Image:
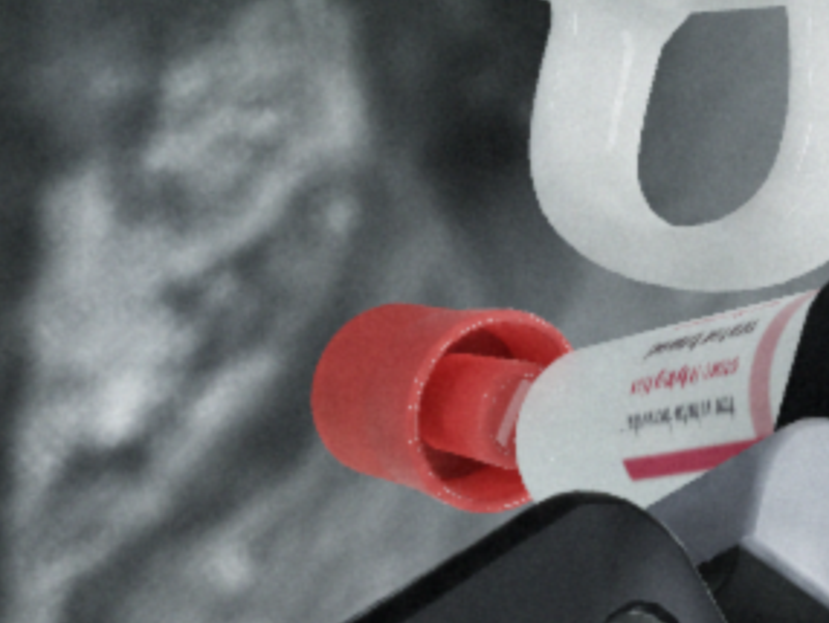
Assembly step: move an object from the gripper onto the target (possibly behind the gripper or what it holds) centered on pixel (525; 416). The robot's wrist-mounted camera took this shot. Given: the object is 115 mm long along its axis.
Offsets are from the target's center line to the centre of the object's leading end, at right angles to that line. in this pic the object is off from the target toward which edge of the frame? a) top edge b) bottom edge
b

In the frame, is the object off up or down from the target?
down

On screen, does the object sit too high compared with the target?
No

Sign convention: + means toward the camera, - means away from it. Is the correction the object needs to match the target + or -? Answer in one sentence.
The correction is +.

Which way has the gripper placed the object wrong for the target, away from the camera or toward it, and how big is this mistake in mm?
Away from the camera, 5.5 mm.

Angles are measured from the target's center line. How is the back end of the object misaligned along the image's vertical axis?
Tilted up

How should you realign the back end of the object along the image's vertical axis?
Tilt it down

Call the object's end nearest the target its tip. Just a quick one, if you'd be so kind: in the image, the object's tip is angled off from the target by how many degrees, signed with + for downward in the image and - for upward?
+10°

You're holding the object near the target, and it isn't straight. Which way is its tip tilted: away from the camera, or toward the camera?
away
